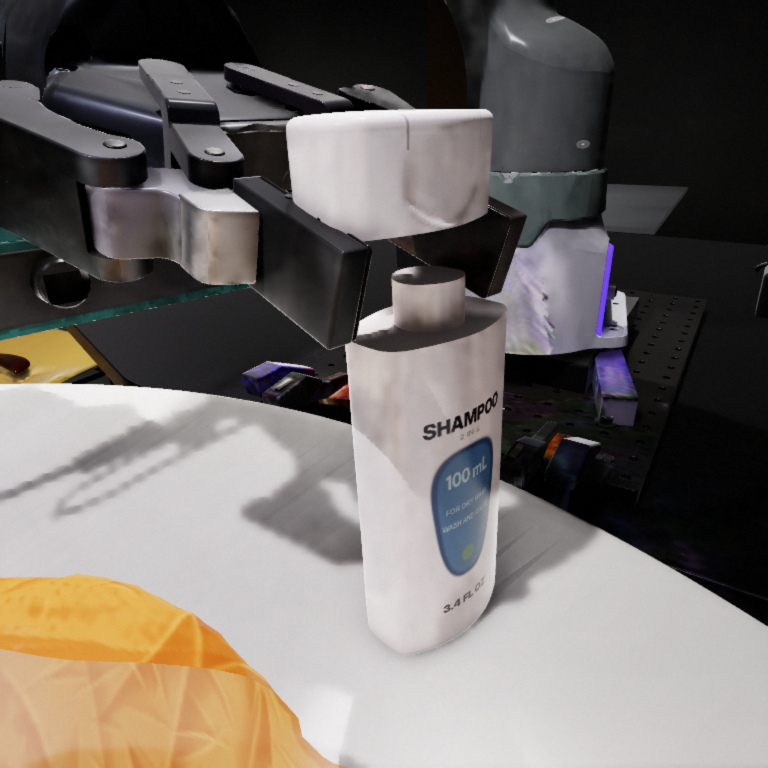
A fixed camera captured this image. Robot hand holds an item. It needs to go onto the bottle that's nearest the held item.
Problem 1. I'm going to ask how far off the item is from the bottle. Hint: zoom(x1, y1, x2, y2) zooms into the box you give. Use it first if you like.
zoom(240, 80, 540, 380)
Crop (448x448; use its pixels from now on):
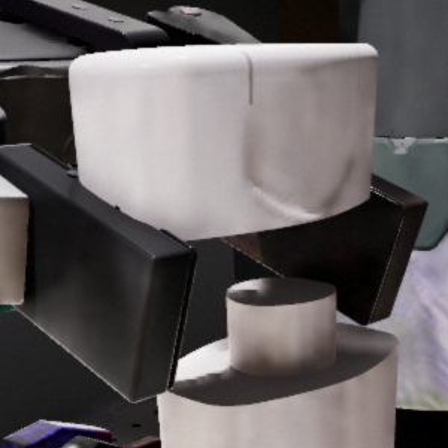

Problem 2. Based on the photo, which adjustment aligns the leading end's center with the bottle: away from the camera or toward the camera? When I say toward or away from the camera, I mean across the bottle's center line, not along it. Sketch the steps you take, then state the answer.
Leading end at (233, 208), bottle at (280, 289)
Gap along the axis ≈ 14.7 mm
Pushed straight on, it lands at (237, 307)
Its miss has a component of 15.5 px toward the camera
Scale that way ≈ 1.61 px/mm
Offset = 15.5 / 1.61 = 9.6 mm
Answer: Away

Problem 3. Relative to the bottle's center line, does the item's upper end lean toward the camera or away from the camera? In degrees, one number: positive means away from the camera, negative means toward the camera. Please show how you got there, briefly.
If it were straight, the item would be seen about 81° from end-on
It's seen about 79° from end-on
Its upper end leans 81 - 79 = 2° toward the camera, so its leading end points away from the camera
Answer: -2

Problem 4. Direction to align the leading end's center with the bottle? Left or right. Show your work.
Leading end at (233, 208), bottle at (280, 289)
Gap along the axis ≈ 14.7 mm
Pushed straight on, it lands at (237, 307)
Its miss has a component of 43.5 px left
Scale that way ≈ 6.31 px/mm
Offset = 43.5 / 6.31 = 6.9 mm
Answer: Right

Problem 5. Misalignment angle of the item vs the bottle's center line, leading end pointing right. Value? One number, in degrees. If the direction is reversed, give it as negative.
-2

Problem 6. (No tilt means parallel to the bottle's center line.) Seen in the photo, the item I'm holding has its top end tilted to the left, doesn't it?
No

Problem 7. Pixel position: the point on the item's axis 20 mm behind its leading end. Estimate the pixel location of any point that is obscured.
(231, 59)

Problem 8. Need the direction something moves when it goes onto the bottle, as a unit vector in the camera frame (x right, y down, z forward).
[0.05, 0.91, 0.42]

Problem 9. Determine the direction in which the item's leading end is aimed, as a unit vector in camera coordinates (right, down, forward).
[0.02, 0.89, 0.45]

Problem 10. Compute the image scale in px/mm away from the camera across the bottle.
1.5

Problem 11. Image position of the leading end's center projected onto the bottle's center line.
(279, 197)
